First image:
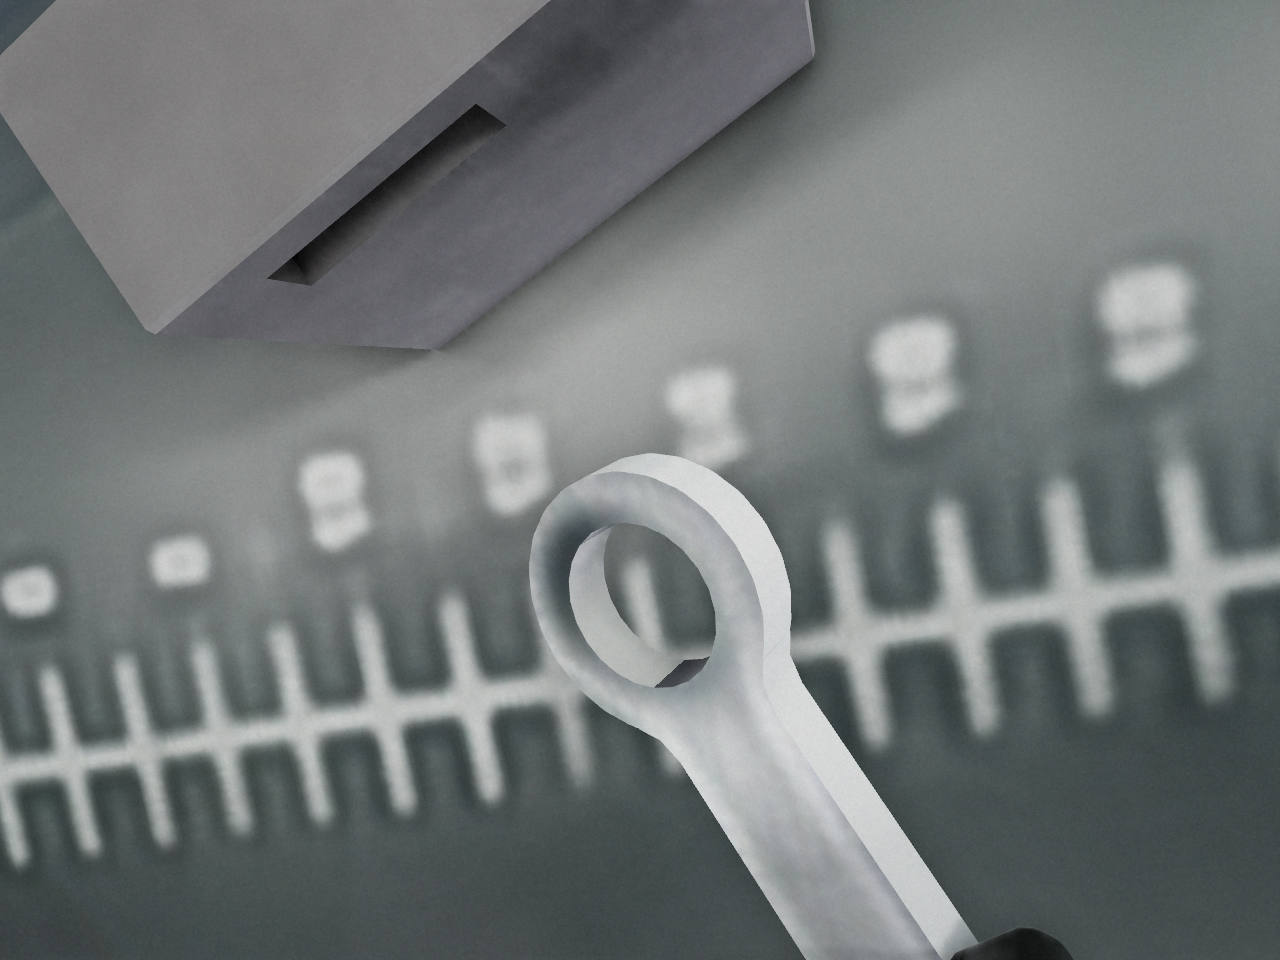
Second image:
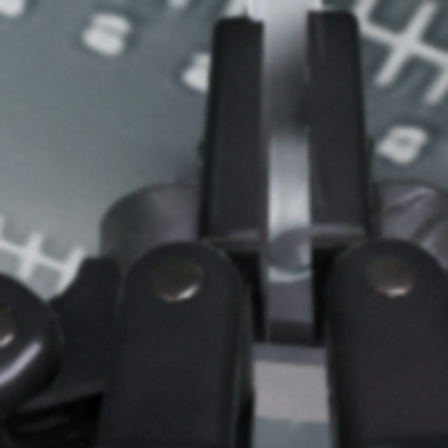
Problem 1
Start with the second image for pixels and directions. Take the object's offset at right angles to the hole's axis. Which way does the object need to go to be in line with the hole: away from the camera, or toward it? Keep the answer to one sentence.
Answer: It needs to go away from the camera.
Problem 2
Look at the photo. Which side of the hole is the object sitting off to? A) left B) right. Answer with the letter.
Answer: A
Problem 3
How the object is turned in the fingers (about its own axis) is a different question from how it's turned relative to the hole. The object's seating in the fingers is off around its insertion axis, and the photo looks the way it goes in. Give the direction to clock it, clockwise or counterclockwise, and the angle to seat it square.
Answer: clockwise, 14°
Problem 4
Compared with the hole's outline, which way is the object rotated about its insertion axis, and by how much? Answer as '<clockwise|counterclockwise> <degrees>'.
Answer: counterclockwise 21
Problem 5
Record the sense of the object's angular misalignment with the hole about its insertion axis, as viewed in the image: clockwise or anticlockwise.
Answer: anticlockwise
